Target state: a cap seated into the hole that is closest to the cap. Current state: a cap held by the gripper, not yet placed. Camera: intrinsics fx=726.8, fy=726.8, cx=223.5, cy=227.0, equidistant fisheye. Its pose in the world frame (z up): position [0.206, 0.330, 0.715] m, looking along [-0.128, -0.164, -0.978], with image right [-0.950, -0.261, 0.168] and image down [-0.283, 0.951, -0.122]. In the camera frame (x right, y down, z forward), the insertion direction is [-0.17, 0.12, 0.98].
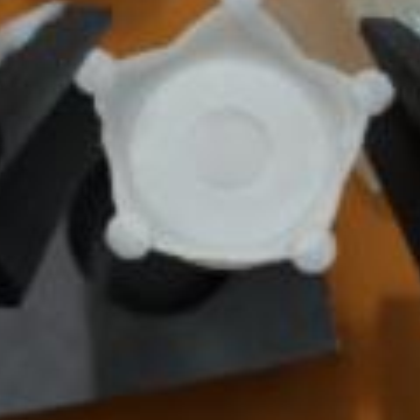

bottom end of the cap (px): [228, 172]
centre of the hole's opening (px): [161, 221]
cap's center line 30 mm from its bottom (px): [230, 119]
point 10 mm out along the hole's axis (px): [165, 214]
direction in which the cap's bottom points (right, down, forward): [-0.01, 0.21, 0.98]
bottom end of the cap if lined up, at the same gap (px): [165, 213]
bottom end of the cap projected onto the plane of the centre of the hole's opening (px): [219, 182]

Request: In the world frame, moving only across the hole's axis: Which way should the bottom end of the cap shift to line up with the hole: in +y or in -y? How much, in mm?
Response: +y, 11 mm

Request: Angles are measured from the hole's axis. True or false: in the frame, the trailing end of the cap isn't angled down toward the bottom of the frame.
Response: True

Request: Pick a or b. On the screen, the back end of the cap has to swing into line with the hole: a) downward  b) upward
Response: a

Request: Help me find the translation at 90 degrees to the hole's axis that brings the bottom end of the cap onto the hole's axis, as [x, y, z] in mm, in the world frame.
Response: [9.5, 11.4, 0.0]

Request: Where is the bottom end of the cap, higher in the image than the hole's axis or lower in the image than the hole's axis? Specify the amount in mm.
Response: higher, 8 mm

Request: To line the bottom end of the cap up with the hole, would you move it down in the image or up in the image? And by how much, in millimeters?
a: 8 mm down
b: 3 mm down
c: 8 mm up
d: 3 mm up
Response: a

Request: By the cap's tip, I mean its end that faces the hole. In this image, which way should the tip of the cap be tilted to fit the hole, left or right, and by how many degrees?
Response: Left, 9 degrees

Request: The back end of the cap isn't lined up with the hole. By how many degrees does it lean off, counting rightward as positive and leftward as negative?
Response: -9°
